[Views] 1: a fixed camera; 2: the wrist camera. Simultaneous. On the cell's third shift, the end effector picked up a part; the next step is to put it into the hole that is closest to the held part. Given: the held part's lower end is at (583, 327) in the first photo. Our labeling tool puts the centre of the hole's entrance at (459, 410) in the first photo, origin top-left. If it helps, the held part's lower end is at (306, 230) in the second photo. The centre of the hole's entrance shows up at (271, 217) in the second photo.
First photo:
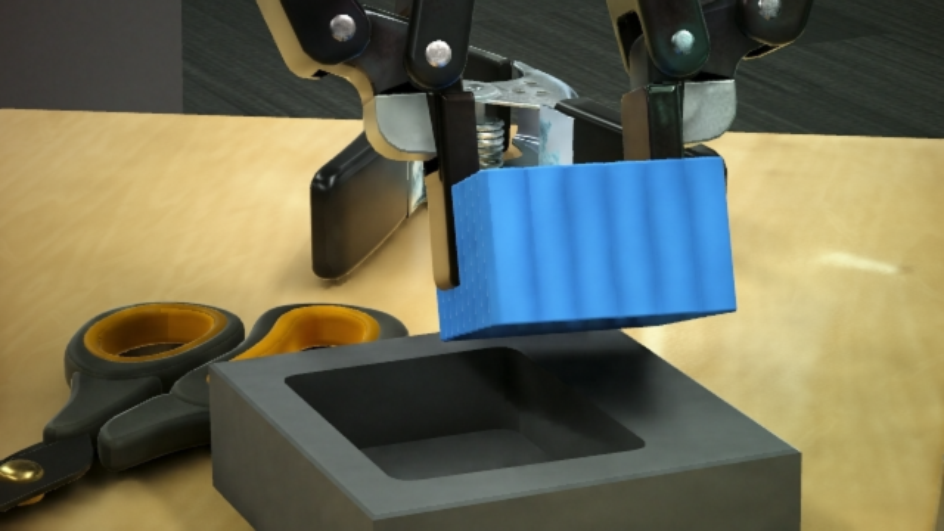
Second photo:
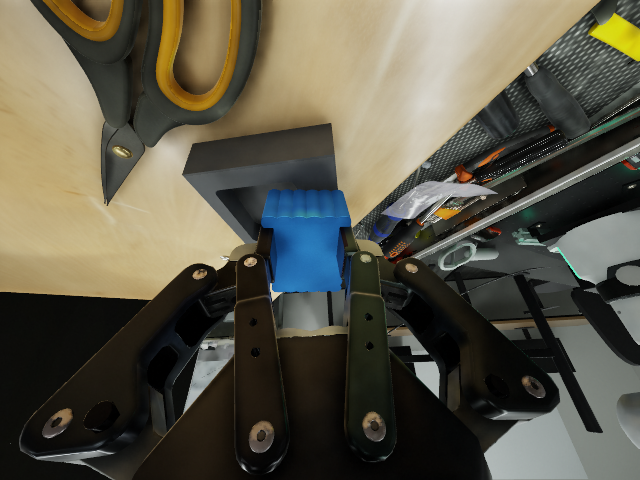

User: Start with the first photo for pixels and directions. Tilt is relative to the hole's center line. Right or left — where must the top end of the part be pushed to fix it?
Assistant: It must be pushed to the right.

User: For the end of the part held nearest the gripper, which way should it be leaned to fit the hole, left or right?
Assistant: right

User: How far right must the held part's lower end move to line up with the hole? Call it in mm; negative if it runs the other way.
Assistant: -23.9

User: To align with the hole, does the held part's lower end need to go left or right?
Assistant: left

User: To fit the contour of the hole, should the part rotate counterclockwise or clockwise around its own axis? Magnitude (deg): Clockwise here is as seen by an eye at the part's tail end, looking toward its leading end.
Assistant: 11° counterclockwise

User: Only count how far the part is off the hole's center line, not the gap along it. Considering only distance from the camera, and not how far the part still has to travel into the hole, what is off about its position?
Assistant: It is too far from the camera

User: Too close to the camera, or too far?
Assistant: Too far.

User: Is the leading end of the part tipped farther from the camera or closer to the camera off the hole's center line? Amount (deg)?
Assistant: 20° closer

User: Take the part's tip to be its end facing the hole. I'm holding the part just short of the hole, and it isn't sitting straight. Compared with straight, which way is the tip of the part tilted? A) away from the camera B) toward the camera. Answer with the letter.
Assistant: B

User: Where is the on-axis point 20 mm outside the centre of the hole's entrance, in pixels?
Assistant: (457, 311)

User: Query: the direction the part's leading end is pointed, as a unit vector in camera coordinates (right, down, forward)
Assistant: [0.07, 1.00, -0.05]

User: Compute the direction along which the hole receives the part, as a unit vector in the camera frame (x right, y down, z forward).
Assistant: [0.01, 0.96, 0.29]

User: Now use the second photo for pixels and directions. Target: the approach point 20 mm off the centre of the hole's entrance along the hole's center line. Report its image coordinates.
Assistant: (269, 242)

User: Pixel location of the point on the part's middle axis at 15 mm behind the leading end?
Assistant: (307, 245)

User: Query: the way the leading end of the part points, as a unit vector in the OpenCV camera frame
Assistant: [-0.07, -0.66, 0.75]

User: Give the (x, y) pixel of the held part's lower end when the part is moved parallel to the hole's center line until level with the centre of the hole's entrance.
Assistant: (306, 214)

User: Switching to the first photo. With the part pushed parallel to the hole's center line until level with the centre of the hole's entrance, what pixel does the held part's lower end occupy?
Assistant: (583, 393)
